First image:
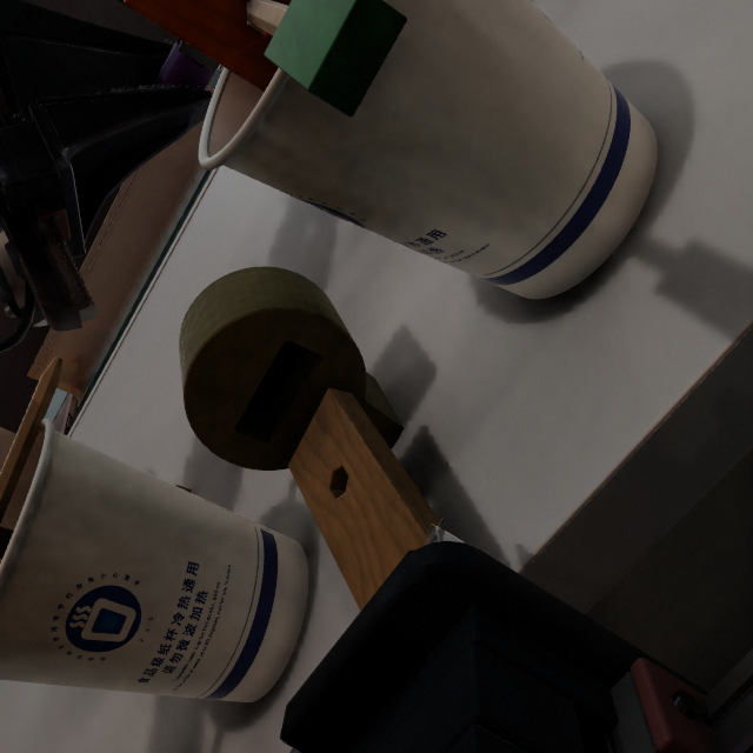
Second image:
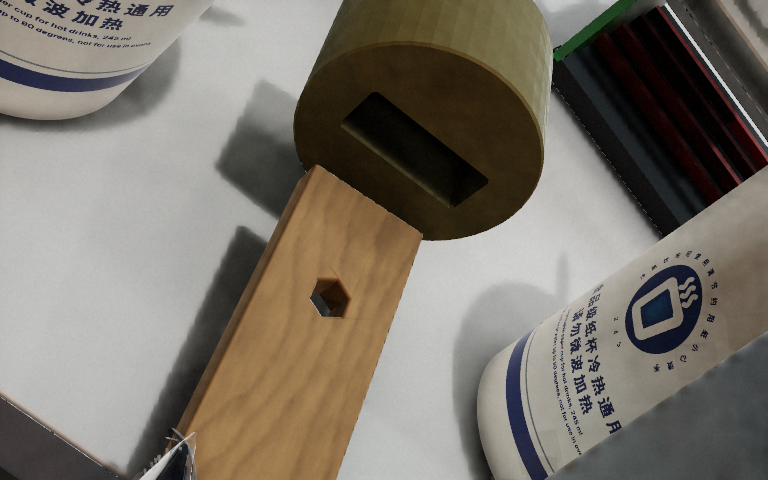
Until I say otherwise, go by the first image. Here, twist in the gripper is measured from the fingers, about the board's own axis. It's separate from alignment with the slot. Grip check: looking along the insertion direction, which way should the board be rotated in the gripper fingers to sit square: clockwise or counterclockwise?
Clockwise
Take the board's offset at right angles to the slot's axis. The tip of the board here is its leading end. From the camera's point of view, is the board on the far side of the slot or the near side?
The far side
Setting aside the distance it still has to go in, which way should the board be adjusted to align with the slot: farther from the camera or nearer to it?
Nearer
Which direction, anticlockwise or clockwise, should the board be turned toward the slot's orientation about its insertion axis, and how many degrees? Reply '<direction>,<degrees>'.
clockwise,4
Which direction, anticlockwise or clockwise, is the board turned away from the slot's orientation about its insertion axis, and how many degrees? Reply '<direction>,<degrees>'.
anticlockwise,4
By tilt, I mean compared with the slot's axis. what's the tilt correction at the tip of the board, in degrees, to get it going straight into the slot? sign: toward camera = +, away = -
-7°
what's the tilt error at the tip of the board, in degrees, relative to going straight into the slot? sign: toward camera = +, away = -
+7°
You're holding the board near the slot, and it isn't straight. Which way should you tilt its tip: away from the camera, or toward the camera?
away
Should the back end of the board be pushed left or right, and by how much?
Left, 6°
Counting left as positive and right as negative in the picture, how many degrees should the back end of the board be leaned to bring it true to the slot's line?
6°
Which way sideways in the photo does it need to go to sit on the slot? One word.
left
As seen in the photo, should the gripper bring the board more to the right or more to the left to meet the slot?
It should bring it more to the left.
